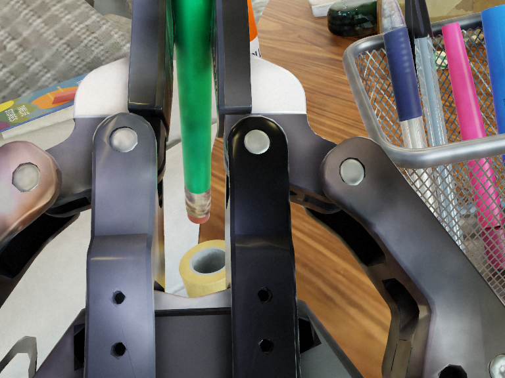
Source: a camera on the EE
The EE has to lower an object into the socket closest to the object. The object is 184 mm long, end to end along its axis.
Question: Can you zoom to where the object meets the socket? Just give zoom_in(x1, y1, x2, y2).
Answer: zoom_in(130, 110, 310, 290)
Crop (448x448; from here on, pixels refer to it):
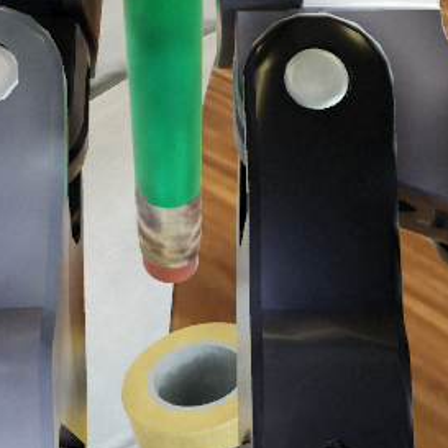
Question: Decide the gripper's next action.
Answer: Swing the object's rear end 6.3 degrees to the left and 27.1 degrees further from the camera, pivoting on its bottom. Then guide it straight in.
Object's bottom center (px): [170, 262]
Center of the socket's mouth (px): [198, 375]
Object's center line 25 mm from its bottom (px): [165, 182]
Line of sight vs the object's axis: 27.1 degrees
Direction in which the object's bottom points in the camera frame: [-0.06, 0.50, 0.87]
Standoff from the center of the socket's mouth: 22.8 mm
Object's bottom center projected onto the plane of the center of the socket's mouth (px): [203, 367]
